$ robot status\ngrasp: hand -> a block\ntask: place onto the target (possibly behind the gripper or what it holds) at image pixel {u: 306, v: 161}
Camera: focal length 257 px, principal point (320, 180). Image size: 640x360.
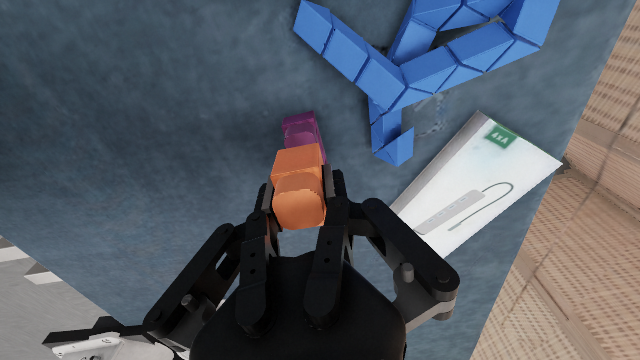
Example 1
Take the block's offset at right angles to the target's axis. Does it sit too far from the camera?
No.
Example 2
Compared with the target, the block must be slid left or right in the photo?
Left
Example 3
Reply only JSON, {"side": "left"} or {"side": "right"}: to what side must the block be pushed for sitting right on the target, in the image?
{"side": "left"}
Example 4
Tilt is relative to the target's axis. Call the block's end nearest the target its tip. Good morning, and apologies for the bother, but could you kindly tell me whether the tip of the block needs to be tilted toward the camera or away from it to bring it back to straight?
Toward
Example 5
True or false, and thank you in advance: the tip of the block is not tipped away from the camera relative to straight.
False
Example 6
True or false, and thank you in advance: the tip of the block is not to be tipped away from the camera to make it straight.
True
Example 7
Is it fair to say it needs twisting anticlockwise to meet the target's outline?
Yes
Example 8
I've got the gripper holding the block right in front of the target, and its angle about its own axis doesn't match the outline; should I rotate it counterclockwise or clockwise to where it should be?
Rotate it 2° counterclockwise.
